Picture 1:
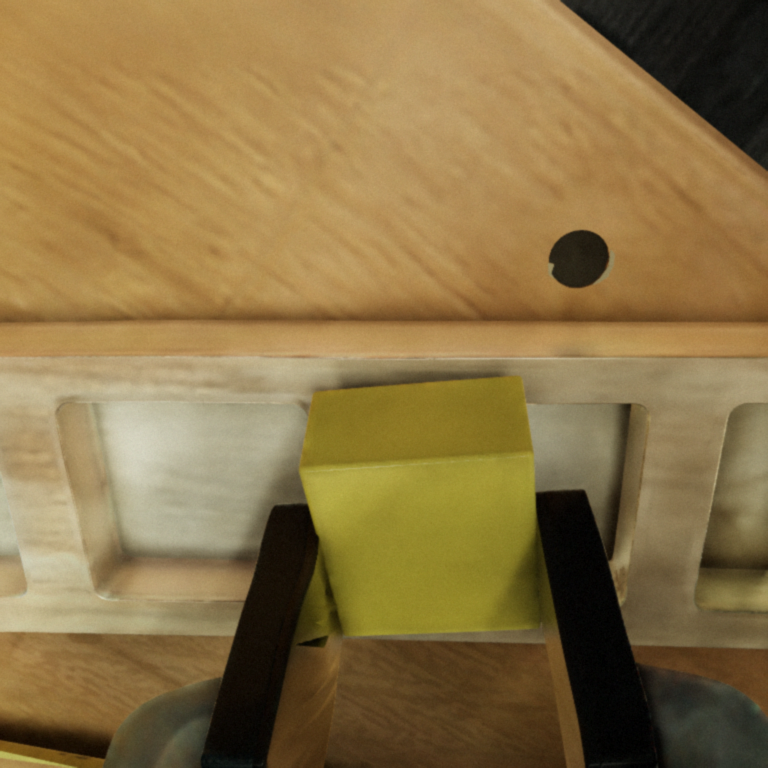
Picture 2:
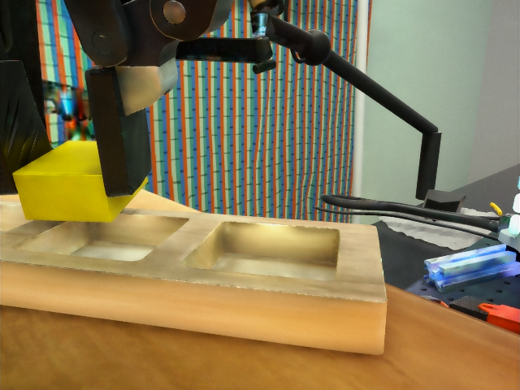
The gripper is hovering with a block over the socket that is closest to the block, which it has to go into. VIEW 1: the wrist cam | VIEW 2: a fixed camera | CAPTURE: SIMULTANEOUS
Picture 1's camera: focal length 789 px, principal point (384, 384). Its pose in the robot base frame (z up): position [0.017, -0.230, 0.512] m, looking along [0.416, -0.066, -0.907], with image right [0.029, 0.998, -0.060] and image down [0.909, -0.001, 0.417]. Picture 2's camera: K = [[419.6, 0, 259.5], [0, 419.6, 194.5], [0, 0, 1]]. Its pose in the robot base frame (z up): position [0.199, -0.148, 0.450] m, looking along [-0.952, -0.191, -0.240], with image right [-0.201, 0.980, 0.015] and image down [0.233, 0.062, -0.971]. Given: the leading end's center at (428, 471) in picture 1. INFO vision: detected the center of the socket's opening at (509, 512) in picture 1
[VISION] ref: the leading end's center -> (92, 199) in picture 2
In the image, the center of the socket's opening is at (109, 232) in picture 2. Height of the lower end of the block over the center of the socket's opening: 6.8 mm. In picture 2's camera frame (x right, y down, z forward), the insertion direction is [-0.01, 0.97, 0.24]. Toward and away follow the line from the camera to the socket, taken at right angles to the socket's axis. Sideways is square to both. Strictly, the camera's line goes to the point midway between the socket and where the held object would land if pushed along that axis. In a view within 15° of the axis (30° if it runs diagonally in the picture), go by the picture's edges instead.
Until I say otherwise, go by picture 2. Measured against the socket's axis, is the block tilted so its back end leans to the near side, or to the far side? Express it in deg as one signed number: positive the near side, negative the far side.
9

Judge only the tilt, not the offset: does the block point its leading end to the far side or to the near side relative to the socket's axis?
far side

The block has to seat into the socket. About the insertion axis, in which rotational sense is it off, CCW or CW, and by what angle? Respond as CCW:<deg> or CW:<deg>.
CCW:6

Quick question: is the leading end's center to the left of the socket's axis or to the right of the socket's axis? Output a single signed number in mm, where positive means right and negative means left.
-4.4

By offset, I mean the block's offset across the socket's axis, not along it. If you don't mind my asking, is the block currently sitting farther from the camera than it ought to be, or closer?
farther

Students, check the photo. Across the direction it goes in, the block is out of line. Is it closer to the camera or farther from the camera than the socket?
Farther
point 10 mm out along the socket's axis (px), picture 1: (515, 550)
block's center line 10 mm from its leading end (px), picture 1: (428, 521)
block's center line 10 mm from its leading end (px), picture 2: (86, 172)
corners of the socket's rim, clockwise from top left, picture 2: (7, 248), (88, 211), (191, 219), (138, 262)
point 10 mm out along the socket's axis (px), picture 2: (107, 201)
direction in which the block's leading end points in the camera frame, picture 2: [0.02, 0.91, 0.41]
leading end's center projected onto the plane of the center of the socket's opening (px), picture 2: (93, 218)
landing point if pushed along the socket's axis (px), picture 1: (428, 448)
